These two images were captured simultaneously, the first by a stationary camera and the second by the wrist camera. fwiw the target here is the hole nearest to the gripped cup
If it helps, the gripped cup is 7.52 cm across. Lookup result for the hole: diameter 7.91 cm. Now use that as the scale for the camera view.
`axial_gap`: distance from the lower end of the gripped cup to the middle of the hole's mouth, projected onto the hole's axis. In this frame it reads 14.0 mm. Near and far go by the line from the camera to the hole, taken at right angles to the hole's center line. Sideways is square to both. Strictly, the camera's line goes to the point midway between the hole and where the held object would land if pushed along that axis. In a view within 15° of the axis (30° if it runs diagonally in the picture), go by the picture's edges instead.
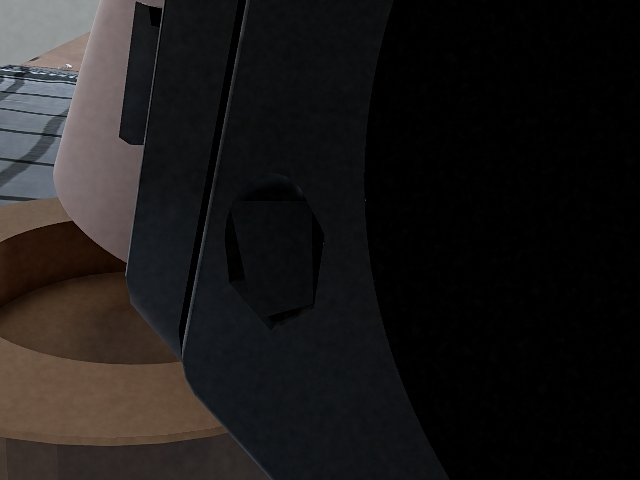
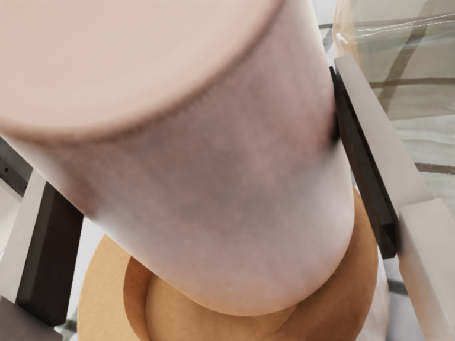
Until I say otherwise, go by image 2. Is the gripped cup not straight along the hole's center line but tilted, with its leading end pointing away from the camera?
yes
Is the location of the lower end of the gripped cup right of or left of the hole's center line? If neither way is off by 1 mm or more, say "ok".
right
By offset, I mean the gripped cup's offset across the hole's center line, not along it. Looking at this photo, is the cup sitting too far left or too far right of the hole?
It's sitting too far right.
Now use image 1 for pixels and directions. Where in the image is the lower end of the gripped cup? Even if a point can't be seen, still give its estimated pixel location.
[202, 203]
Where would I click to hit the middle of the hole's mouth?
[144, 273]
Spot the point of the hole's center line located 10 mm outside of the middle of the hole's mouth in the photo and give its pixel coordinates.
[146, 236]
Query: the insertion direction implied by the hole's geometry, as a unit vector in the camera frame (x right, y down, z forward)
[-0.14, 0.92, 0.37]
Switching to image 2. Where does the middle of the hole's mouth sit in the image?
[213, 258]
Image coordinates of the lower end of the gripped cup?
[248, 210]
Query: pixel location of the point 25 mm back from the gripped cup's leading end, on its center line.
[232, 183]
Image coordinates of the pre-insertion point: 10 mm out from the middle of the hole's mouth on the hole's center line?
[203, 245]
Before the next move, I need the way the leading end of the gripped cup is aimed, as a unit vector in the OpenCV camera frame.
[0.25, 0.42, 0.87]
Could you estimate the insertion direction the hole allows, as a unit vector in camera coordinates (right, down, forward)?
[0.36, 0.64, 0.68]
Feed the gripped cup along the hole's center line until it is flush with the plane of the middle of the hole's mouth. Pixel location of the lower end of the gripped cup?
[260, 230]
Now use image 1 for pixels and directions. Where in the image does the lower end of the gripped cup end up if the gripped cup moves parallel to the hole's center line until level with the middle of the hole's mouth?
[199, 250]
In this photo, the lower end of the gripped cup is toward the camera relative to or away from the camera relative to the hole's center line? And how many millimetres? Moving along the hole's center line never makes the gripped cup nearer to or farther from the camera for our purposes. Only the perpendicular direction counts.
16.1 mm away
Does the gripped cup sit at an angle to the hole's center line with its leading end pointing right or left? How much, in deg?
13 degrees left
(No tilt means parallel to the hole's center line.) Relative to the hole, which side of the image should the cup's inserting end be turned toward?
Right
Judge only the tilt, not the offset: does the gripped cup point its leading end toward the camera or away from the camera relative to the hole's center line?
away
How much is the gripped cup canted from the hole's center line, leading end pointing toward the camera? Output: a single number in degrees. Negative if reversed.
-13
